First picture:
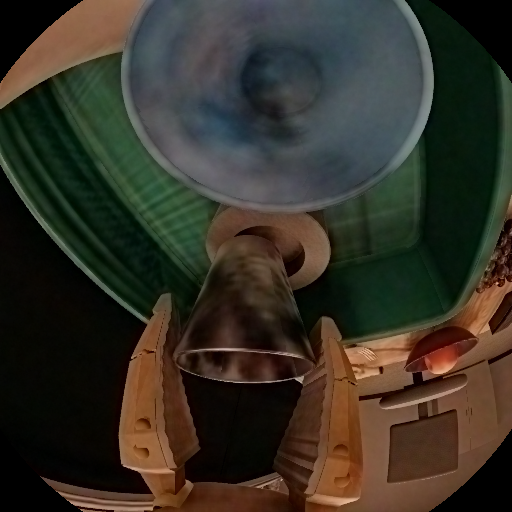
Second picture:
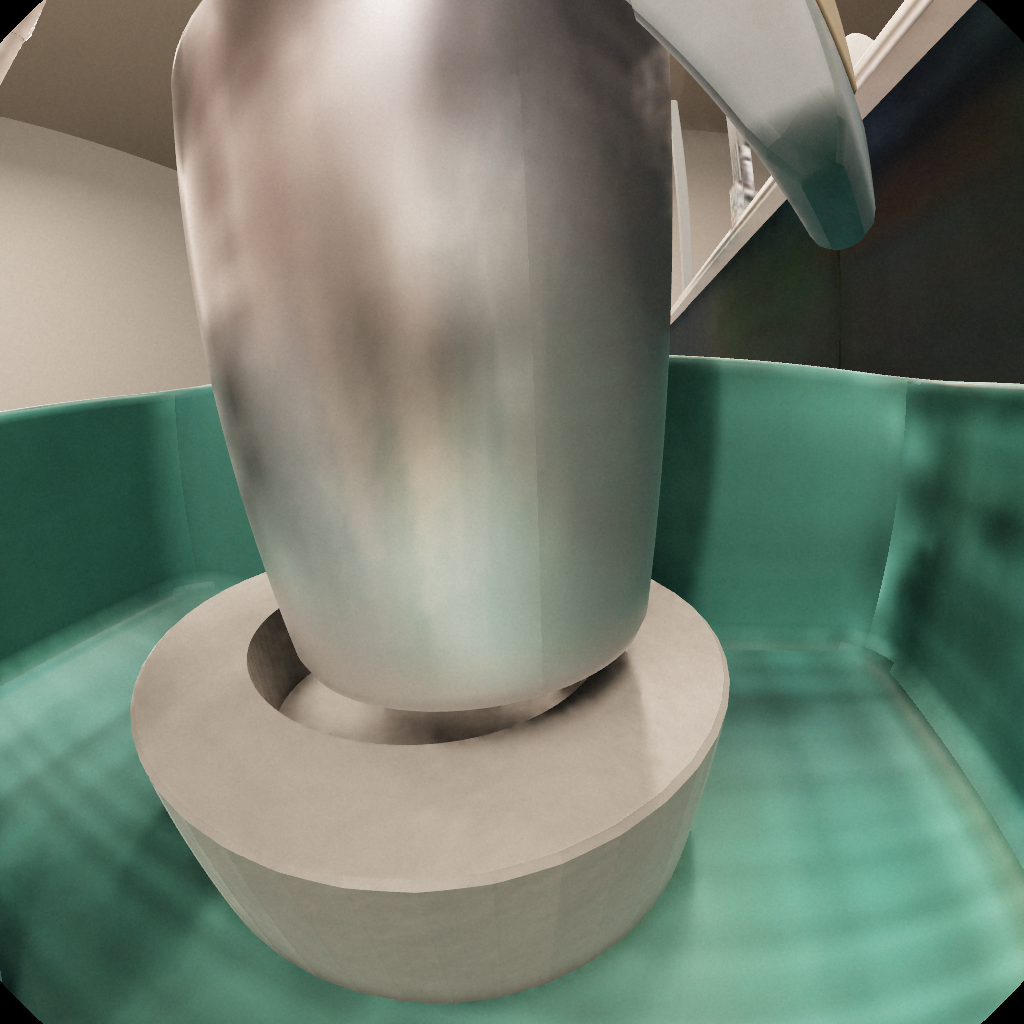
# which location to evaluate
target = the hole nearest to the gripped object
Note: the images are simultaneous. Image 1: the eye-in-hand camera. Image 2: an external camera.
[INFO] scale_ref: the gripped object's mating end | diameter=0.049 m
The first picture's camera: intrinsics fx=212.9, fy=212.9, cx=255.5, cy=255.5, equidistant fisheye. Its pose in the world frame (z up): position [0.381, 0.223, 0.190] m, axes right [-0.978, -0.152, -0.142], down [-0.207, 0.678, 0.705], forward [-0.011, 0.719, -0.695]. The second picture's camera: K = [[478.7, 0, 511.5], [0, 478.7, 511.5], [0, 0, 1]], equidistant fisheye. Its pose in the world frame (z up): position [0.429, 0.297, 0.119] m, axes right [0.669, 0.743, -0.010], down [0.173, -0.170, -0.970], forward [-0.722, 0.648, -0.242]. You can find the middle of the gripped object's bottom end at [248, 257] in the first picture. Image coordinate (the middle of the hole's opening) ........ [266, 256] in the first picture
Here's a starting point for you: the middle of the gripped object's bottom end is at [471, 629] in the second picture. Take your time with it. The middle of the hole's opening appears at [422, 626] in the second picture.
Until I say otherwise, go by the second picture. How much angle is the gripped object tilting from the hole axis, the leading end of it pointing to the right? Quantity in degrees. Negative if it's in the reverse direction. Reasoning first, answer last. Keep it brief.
Leading end at [471, 629]
50 mm back along its center line: [430, 245]
If it were straight, that would be at [462, 228]
The difference has a component of 30.4 px to the left
At about 8.17 px/mm, that's 30.4 / 8.17 = 3.7 mm
Its tail end leans asin(3.7 / 50) = 4° that way, so its leading end points to the right
=> 4

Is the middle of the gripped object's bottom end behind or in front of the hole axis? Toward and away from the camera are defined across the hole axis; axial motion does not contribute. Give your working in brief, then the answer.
The second picture: leading end at [471, 629], hole at [422, 626]
The first picture: leading end at [248, 257], hole at [266, 256]
Let g be the gap along the axis, d the offset away from the second picture's camera, and s the offset to the right in the second picture
s ≈ 6.9 mm
In the second picture it looks -0.9 mm out along the axis: 0.89 g + 0.46 d - 0.02 s = -0.9
In the first picture it looks -12.0 mm across the axis (right is positive): 0.79 d - 0.61 s = -12.0
Solving: g = 4.2 mm, d = -9.9 mm
=> in front

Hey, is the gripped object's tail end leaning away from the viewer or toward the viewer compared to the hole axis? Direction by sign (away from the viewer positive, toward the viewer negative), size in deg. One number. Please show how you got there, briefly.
If it were straight, the gripped object would be seen about 62° from end-on
It's seen about 68° from end-on
Its tail end leans 68 - 62 = 6° away from the viewer, so its leading end points toward the viewer
=> 6
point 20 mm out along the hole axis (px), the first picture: [263, 278]
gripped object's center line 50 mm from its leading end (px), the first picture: [245, 324]
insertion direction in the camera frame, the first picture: [0.14, -0.71, 0.69]
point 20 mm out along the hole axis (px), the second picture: [412, 498]
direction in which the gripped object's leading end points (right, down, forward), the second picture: [0.10, 0.98, 0.15]
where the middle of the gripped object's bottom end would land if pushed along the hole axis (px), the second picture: [473, 656]
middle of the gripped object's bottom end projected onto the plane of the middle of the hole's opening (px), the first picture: [249, 253]

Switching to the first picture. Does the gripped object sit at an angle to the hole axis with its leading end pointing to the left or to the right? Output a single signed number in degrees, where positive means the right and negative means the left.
-7

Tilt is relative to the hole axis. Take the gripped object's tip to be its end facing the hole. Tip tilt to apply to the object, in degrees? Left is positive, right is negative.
-7°
